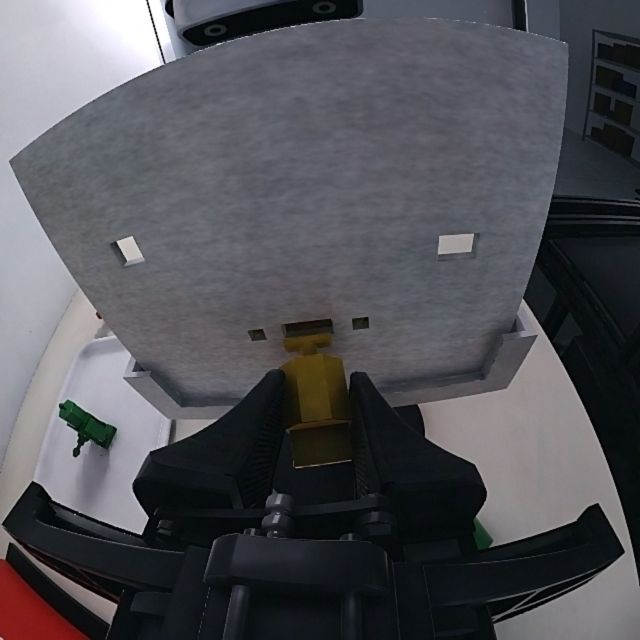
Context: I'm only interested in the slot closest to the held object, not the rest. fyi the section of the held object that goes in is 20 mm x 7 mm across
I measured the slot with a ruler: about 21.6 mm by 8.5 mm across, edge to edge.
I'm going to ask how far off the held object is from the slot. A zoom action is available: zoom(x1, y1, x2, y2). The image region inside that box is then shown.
zoom(210, 270, 440, 500)
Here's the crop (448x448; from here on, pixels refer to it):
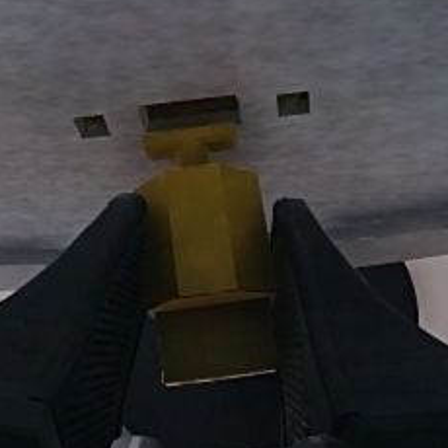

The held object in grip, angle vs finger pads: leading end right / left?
left

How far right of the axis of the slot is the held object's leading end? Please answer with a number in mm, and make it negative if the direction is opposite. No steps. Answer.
0.0

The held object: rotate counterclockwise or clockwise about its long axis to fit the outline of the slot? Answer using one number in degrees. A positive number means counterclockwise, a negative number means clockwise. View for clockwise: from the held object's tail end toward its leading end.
+4.3

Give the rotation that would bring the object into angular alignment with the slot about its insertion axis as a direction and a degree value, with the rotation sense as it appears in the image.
anticlockwise 4.3 deg

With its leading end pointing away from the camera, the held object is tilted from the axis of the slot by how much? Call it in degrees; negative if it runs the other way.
-13.5

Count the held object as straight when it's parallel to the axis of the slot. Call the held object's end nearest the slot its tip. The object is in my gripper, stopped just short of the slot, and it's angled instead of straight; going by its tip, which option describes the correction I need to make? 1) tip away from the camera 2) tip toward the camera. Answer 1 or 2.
1

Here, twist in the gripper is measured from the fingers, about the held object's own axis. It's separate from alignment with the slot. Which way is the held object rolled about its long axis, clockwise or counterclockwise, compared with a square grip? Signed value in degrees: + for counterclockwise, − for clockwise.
+3.7

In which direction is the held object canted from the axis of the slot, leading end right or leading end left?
left

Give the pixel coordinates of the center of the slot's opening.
(190, 116)

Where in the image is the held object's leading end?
(189, 132)

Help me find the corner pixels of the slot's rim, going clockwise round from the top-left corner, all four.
(138, 108), (235, 96), (240, 123), (147, 134)

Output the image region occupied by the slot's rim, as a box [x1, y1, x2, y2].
[138, 96, 240, 134]

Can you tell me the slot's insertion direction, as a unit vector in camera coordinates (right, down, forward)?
[-0.01, -0.71, 0.70]

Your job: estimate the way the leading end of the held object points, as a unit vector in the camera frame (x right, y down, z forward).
[-0.13, -0.85, 0.51]

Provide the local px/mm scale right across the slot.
4.5

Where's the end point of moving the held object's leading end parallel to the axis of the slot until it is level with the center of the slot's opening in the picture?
(190, 116)

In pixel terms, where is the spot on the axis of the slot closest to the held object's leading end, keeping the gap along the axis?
(190, 131)

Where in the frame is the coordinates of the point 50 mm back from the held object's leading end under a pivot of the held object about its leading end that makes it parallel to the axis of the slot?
(186, 352)

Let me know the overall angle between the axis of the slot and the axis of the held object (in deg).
15.4°
